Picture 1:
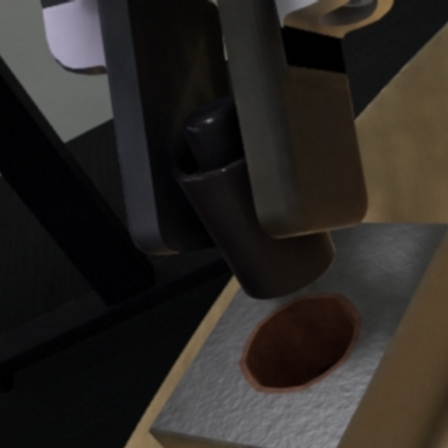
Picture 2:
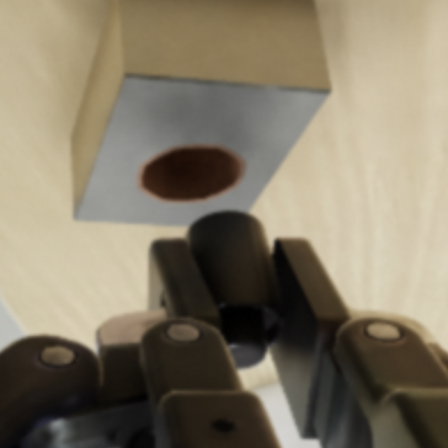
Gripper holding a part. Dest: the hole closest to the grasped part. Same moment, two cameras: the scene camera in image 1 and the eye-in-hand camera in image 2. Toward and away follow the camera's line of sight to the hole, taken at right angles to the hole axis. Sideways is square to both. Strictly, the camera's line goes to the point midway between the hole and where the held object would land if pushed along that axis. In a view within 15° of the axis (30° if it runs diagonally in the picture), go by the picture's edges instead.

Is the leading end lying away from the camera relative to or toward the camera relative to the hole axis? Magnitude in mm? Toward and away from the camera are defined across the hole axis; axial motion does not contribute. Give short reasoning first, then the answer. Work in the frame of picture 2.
Picture 2: leading end at (224, 235), hole at (190, 175)
Picture 1: leading end at (289, 270), hole at (299, 341)
Let g be the gap along the axis, d the offset away from picture 2's camera, and s the offset to the right in picture 2
s ≈ 5.3 mm
In picture 2 it looks 12.6 mm out along the axis: 0.85 g + 0.53 d - 0.01 s = 12.6
In picture 1 it looks 10.2 mm out along the axis: 0.77 g - 0.55 d - 0.32 s = 10.2
Solving: g = 15.1 mm, d = -0.4 mm
Answer: toward, 0.4 mm
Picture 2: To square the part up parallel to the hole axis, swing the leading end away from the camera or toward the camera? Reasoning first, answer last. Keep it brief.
If it were straight, the part would be seen about 62° from end-on
It's seen about 51° from end-on
Its tail end leans 62 - 51 = 11° toward the camera, so its leading end points away from the camera
Answer: toward
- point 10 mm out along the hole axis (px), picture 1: (274, 301)
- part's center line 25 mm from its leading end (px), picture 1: (221, 129)
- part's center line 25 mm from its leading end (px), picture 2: (237, 342)
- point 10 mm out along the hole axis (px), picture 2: (195, 217)
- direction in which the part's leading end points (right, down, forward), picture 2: [0.02, -0.80, 0.60]
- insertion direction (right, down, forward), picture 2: [-0.02, -0.90, 0.44]
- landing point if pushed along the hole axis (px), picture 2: (216, 170)
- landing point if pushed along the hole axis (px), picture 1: (328, 333)
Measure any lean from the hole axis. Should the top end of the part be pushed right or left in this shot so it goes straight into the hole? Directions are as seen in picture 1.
Left.
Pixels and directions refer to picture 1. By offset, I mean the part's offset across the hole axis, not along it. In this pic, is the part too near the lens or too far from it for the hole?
Too near
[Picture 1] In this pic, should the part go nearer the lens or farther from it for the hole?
Farther
